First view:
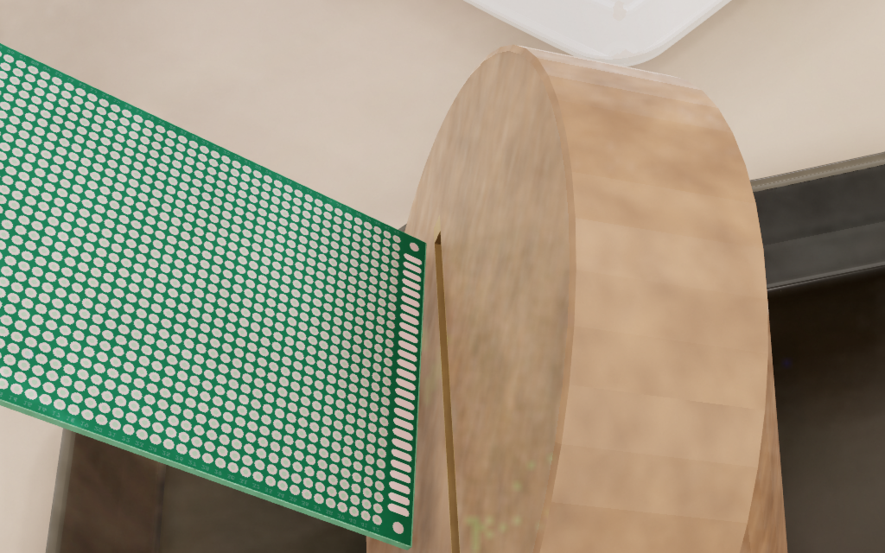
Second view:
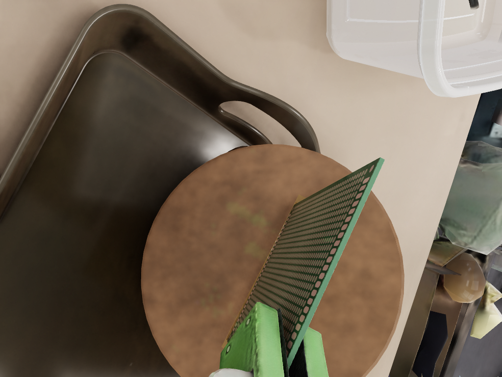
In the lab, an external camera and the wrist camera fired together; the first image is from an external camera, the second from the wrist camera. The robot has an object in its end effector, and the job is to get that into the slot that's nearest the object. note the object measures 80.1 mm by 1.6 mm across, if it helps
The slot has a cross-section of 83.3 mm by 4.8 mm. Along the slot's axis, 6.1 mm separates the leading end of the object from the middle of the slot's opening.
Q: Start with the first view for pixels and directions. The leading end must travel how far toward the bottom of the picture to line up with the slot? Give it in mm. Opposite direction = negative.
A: -0.2

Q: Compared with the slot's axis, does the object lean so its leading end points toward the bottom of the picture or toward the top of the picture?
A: Down

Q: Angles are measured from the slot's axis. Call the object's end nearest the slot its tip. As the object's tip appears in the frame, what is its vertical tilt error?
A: Tip tilted down

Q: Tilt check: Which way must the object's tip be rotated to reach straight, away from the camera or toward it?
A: The tip must be rotated 11° toward the camera.

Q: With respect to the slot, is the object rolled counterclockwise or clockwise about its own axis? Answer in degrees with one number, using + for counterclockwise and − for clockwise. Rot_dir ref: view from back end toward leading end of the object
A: +1
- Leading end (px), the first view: (418, 382)
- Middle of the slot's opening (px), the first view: (446, 384)
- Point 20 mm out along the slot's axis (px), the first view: (354, 373)
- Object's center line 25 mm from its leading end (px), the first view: (315, 339)
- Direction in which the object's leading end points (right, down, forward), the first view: [0.84, 0.38, 0.39]
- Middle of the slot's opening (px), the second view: (265, 271)
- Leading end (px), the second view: (262, 271)
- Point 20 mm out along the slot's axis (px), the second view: (258, 270)
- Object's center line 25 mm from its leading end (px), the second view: (270, 273)
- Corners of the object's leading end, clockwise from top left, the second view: (294, 204), (296, 206), (229, 342), (227, 340)
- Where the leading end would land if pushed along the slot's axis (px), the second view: (264, 271)
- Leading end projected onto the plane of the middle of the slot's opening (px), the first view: (445, 385)

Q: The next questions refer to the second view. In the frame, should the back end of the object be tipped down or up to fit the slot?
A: up

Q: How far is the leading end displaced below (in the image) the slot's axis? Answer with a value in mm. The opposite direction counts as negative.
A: 0.0
